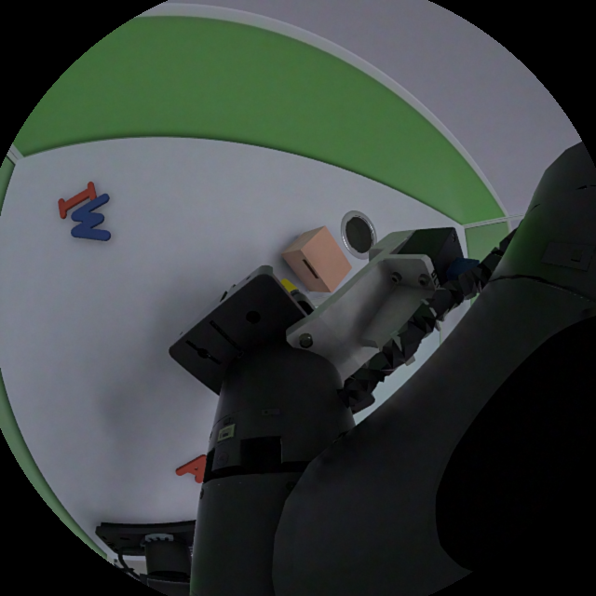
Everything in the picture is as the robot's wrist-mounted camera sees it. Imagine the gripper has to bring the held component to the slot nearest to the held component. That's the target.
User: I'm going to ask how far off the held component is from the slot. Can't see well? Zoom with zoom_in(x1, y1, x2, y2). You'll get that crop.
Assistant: zoom_in(240, 240, 340, 340)
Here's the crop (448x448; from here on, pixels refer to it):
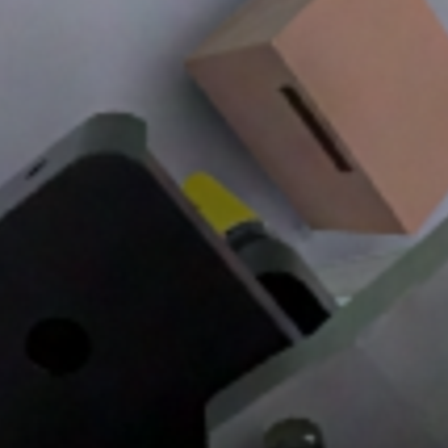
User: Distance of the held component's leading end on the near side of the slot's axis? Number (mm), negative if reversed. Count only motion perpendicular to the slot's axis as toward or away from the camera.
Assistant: 0
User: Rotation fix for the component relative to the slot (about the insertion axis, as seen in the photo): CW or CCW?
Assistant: CW
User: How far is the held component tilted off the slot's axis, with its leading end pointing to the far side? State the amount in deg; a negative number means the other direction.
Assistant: 0
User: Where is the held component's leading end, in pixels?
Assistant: (241, 204)
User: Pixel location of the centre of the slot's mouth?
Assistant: (316, 129)
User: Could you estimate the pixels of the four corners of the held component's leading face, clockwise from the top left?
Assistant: (204, 165), (284, 236), (279, 242), (200, 173)
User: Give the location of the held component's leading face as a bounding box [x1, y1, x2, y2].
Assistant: [200, 165, 284, 242]
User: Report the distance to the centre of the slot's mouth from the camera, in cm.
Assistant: 21.2 cm
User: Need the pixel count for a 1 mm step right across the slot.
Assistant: 4.8
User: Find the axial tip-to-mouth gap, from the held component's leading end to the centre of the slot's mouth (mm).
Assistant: 24
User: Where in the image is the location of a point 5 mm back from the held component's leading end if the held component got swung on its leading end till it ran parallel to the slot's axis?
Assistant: (226, 221)
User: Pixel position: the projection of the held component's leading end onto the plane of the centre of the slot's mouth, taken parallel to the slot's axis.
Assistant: (313, 127)
